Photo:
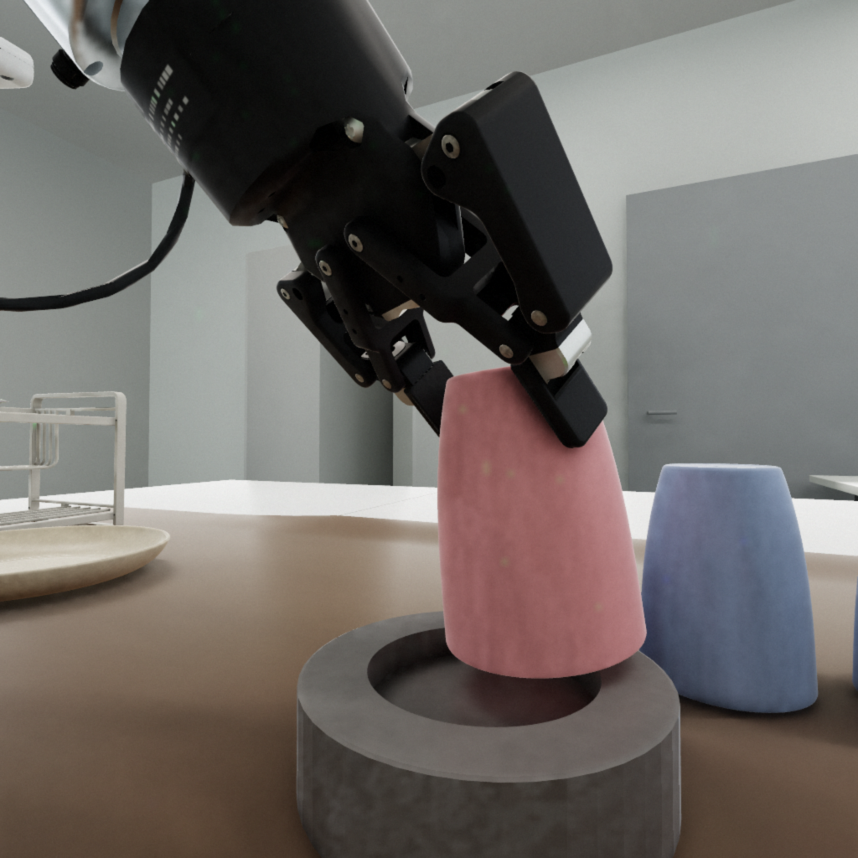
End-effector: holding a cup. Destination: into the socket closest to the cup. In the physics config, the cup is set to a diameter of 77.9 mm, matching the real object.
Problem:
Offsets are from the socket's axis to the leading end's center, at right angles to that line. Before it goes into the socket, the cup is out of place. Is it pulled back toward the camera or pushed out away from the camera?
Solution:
Pushed out
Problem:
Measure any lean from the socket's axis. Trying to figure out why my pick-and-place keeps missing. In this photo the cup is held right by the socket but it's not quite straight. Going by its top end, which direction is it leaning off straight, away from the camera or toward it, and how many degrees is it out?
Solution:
Toward the camera, 4°
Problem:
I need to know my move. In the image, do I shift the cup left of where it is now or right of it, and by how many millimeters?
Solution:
Left of it, 23 mm
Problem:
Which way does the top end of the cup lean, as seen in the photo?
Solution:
Left
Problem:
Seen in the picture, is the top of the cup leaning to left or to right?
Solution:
left
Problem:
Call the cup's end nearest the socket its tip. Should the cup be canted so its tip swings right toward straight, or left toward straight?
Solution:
Left
